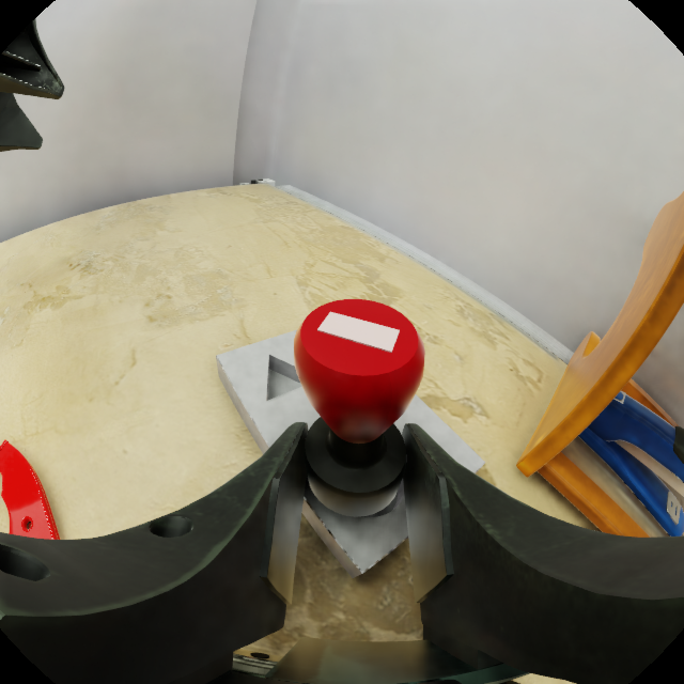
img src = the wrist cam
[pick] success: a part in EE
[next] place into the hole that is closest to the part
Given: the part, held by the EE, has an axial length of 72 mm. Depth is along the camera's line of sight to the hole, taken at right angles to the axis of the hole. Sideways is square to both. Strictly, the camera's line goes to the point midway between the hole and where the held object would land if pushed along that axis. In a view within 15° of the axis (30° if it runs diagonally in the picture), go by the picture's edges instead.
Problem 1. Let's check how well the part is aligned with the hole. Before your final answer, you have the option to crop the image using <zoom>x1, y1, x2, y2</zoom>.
<zoom>140, 290, 500, 650</zoom>
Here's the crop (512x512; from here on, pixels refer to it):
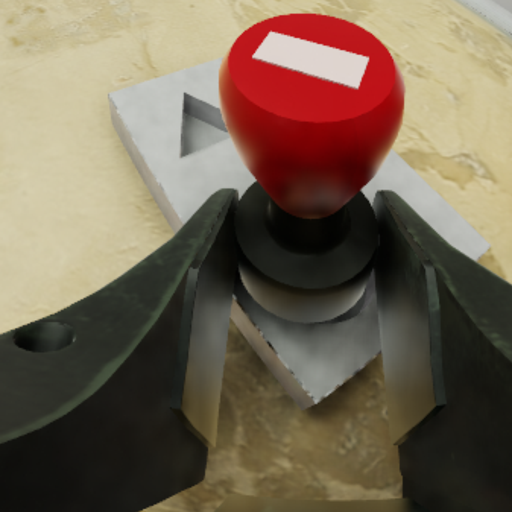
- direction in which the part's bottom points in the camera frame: [0.03, 0.78, 0.62]
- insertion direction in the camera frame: [-0.18, 0.75, 0.63]
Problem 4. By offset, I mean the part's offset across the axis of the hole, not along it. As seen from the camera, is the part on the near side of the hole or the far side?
near
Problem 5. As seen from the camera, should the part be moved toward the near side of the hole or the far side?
far
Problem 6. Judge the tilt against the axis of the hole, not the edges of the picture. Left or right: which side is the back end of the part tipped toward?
Left
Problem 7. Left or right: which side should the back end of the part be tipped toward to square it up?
Right
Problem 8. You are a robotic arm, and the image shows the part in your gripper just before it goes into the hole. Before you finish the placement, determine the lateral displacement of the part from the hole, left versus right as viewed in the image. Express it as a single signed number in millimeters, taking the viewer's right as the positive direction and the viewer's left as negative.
-4 mm
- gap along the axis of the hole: 5 mm
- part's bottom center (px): (303, 262)
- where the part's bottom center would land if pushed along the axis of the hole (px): (299, 269)
